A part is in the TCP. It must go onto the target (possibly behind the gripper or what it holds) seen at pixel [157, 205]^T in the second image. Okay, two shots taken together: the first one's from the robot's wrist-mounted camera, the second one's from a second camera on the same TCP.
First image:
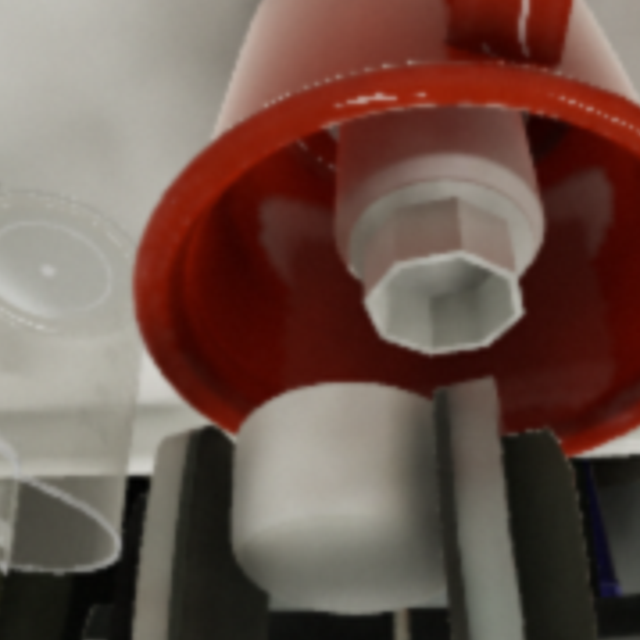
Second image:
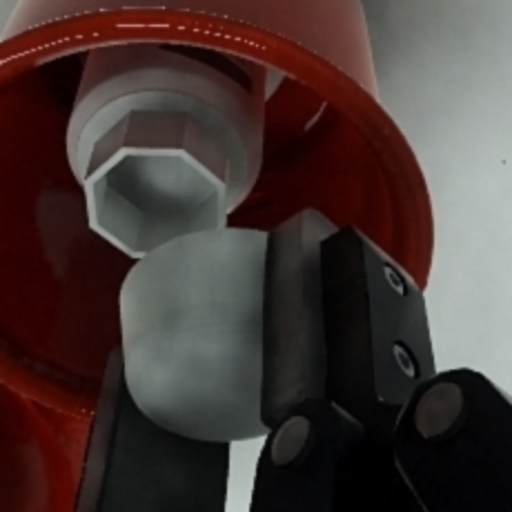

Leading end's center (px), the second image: (226, 302)
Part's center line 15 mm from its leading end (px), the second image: (230, 383)
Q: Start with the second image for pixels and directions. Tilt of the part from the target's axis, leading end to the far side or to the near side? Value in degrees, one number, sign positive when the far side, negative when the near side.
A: -6
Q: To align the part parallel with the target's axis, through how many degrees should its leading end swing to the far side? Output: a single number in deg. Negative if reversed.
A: +6
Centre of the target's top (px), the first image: (444, 307)
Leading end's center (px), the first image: (354, 462)
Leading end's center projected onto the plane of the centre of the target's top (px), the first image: (357, 294)
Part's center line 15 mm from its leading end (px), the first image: (350, 562)
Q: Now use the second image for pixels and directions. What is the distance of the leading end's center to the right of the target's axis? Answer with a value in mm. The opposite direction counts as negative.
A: +13.0
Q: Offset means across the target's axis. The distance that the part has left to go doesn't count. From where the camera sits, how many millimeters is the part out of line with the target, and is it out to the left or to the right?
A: 13.0 mm, to the right
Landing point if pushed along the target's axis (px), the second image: (233, 188)
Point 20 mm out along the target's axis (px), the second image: (145, 279)
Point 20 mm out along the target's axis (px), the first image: (451, 413)
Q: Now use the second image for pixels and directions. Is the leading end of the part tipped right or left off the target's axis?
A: Left
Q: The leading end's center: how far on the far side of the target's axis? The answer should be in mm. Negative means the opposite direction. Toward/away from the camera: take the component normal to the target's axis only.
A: -5.6
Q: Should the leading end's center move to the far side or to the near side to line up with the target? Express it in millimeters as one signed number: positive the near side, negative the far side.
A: -5.6
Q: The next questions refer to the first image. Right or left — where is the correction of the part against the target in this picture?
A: Right
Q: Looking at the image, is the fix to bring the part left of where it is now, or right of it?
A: The fix is to bring it right.
